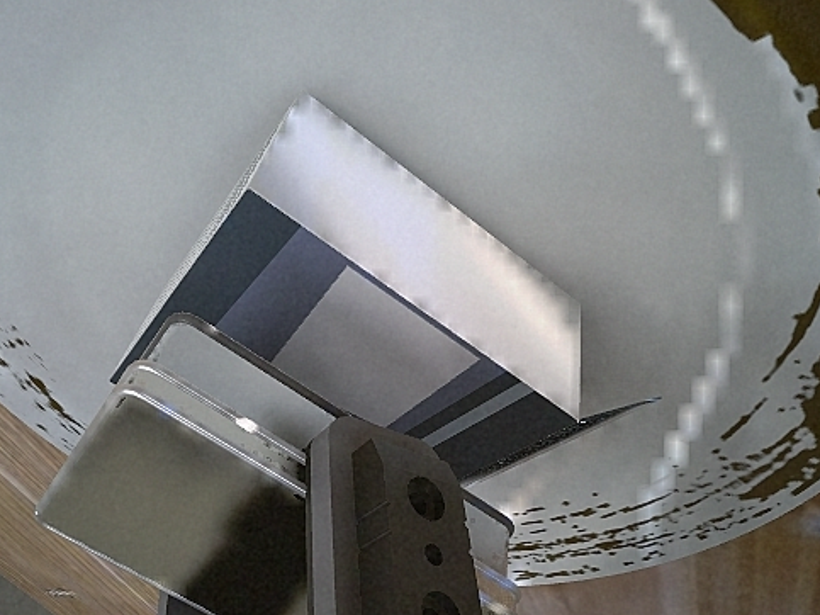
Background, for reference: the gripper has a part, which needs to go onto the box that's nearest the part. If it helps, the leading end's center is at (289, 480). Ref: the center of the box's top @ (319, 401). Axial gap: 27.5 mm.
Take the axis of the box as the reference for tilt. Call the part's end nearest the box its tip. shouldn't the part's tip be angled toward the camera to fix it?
yes
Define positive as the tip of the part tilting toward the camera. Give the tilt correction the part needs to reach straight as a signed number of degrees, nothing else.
4.8
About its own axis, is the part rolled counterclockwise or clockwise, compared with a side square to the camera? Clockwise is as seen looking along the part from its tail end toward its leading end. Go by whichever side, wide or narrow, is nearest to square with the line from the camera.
clockwise
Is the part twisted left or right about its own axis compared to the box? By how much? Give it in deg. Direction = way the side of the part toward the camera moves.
left, 1.5 degrees
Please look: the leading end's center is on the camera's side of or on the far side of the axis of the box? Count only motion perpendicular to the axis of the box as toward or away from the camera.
camera's side
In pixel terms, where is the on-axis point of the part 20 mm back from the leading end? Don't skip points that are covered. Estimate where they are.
(258, 570)
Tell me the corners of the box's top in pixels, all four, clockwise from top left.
(246, 185), (586, 425), (363, 530), (106, 381)
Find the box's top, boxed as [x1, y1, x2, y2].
[106, 185, 586, 530]
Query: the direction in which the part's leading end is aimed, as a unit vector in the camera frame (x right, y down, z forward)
[0.25, -0.68, 0.69]
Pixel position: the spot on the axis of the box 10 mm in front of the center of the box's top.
(308, 435)
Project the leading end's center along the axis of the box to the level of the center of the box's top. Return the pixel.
(323, 376)
